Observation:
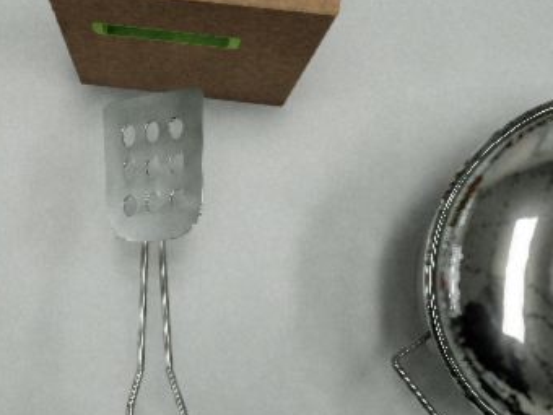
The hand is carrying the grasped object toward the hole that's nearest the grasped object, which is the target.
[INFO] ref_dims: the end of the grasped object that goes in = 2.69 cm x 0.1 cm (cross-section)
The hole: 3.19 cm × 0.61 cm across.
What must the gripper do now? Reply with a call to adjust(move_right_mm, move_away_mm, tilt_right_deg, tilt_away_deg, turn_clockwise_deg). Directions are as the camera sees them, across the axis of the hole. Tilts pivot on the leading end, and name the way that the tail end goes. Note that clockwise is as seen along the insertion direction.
adjust(1.6, 0.0, -8, 6, 21)

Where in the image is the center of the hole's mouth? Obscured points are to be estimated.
(165, 35)

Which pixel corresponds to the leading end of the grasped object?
(151, 94)

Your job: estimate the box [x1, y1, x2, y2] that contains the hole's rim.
[101, 23, 230, 47]

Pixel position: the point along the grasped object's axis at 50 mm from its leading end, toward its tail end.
(154, 293)

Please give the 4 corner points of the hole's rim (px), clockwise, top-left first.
(101, 23), (230, 38), (227, 47), (103, 33)

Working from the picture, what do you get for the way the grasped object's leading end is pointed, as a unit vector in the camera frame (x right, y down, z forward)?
[-0.01, -1.00, 0.09]

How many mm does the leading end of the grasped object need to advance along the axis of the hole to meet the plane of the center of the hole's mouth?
15.0 mm

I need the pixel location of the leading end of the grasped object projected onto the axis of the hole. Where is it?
(157, 95)

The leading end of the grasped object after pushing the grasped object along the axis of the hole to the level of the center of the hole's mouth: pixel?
(159, 35)

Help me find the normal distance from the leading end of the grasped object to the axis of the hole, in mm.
1.6 mm
